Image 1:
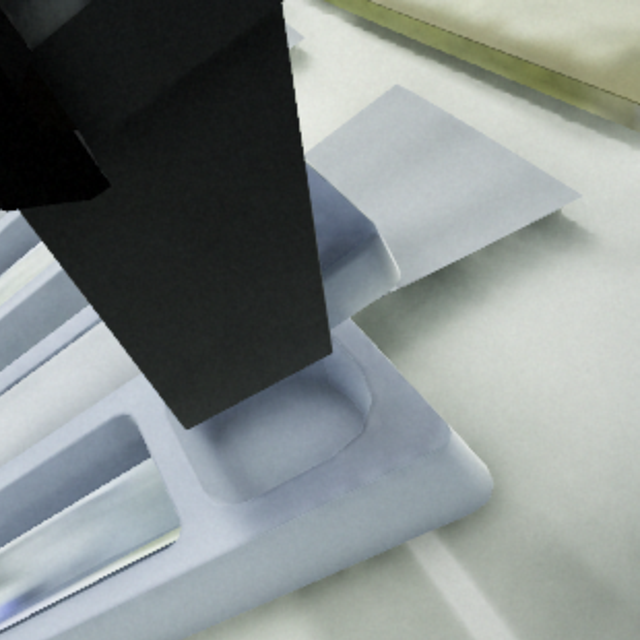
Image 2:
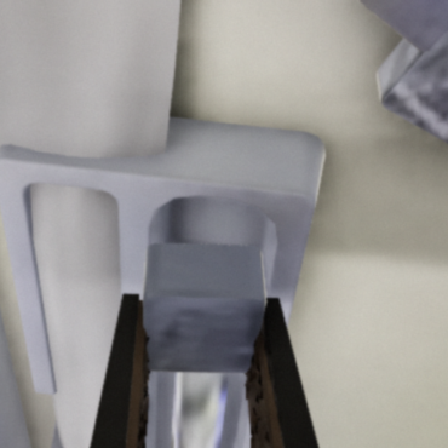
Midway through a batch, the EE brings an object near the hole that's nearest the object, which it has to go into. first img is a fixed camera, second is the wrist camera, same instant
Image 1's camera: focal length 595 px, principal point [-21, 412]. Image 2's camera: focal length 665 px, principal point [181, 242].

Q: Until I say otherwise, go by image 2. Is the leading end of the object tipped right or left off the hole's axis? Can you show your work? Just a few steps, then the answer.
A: Leading end at [200, 281]
10 mm back along its center line: [201, 313]
If it were straight, that would be at [195, 311]
The difference has a component of 5.6 px right
At about 4.14 px/mm, that's 5.6 / 4.14 = 1.4 mm
Its back end leans asin(1.4 / 10) = 8° that way, so its leading end points left
=> Left
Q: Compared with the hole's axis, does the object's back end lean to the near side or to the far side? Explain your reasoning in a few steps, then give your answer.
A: If it were straight, the object would be seen about 46° from end-on
It's seen about 51° from end-on
Its back end leans 51 - 46 = 5° to the far side, so its leading end points to the near side
=> Far side
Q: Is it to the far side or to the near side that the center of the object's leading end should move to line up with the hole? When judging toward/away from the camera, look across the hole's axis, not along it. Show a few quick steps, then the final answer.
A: Image 2: leading end at [200, 281], hole at [211, 255]
Image 1: leading end at [276, 292], hole at [252, 408]
Let g be the gap along the axis, d the offset away from image 2's camera, and s the offset to the right in image 2
s ≈ -1.8 mm
In image 2 it looks 7.0 mm out along the axis: 0.69 g + 0.72 d = 7.0
In image 1 it looks 16.8 mm across the axis (right is positive): -0.99 d - 0.17 s = 16.8
Solving: g = 27.5 mm, d = -16.7 mm
=> Far side
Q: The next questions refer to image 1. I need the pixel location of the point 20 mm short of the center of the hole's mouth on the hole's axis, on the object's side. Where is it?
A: [215, 366]
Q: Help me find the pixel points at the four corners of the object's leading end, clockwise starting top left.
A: [174, 299], [313, 189], [410, 281], [238, 396]
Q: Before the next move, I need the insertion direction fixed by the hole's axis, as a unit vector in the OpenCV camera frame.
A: [0.66, 0.43, 0.61]
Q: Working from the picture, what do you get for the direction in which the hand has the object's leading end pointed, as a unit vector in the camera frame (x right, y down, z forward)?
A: [0.70, 0.29, 0.66]
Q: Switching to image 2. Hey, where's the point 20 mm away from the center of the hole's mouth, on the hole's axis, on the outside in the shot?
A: [203, 304]
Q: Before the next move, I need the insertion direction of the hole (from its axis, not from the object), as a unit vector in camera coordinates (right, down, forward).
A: [0.14, -0.67, 0.73]
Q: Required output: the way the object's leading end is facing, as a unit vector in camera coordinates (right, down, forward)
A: [0.01, -0.74, 0.67]
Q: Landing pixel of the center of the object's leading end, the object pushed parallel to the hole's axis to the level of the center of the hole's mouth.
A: [211, 212]
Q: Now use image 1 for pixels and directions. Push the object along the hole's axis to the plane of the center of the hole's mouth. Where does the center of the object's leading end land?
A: [321, 363]
